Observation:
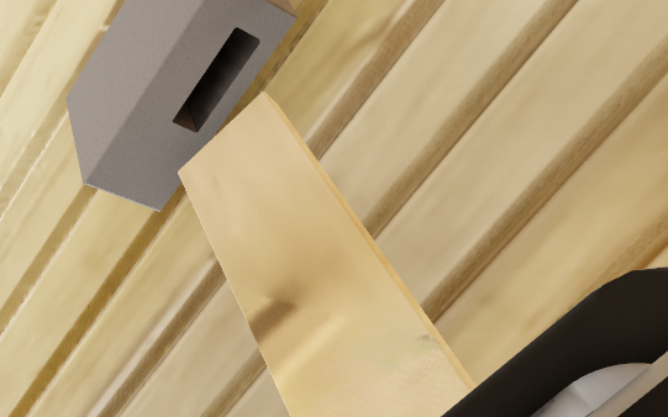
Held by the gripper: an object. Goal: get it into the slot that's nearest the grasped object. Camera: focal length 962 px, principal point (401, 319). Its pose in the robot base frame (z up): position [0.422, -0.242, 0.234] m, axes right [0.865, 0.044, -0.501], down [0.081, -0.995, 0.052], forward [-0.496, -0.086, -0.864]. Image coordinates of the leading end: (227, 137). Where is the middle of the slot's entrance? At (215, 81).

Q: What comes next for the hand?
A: Tilt the object's tail end 4.6 deg to the left and 7.3 deg further from the camera, pivoting on its leading end. Twist it 15.3 deg anticlockwise, as seen from its tail end. Move the object 2.5 mm to the right. Then slide it straight in.
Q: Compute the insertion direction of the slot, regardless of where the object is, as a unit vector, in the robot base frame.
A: [-0.66, 0.62, -0.42]
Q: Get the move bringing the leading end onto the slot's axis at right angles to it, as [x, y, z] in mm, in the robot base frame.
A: [1.9, 1.3, -1.1]
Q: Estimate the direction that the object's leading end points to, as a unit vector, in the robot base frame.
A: [-0.74, 0.49, -0.46]
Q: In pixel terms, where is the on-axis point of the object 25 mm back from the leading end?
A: (254, 185)
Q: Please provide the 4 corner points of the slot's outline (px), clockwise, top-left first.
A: (235, 26), (261, 40), (197, 133), (171, 121)
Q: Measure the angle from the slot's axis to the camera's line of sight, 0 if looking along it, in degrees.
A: 33.4 deg
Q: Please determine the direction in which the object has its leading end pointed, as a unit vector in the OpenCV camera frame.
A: [-0.38, -0.58, 0.72]
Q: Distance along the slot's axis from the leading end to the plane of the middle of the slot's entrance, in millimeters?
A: 23.9 mm
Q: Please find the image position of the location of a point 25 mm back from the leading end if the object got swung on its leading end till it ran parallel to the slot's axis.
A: (250, 199)
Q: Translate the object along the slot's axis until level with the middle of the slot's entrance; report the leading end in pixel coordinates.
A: (207, 86)
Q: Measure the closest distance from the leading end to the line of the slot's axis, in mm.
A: 2.6 mm
